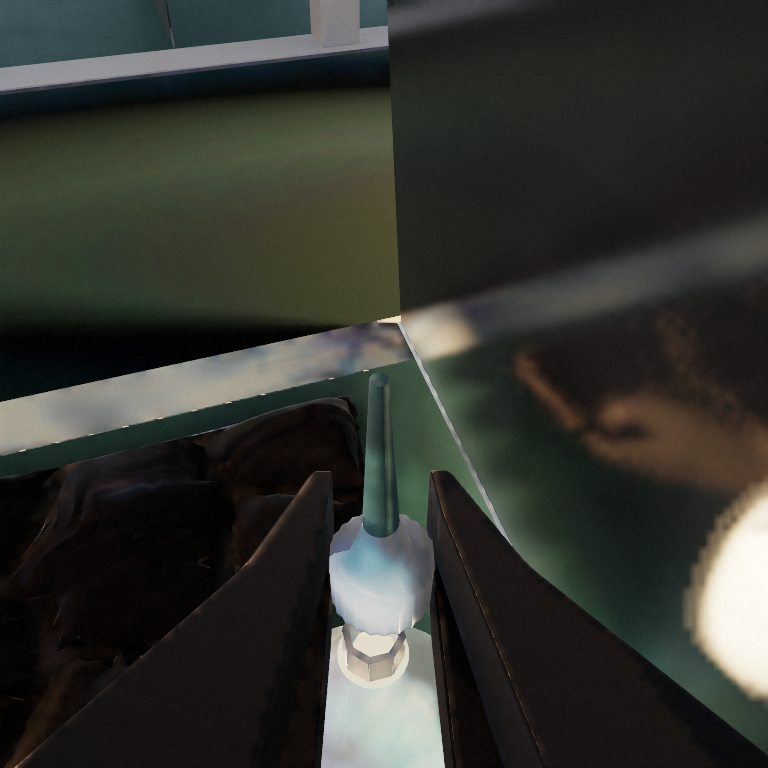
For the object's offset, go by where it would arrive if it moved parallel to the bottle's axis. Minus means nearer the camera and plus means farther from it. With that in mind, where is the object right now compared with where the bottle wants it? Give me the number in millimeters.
-7.5 mm
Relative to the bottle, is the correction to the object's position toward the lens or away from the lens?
Away from the lens
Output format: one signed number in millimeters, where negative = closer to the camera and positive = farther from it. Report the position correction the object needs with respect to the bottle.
7.5
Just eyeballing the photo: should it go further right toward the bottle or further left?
It should go further left.
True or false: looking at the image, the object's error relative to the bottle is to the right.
True
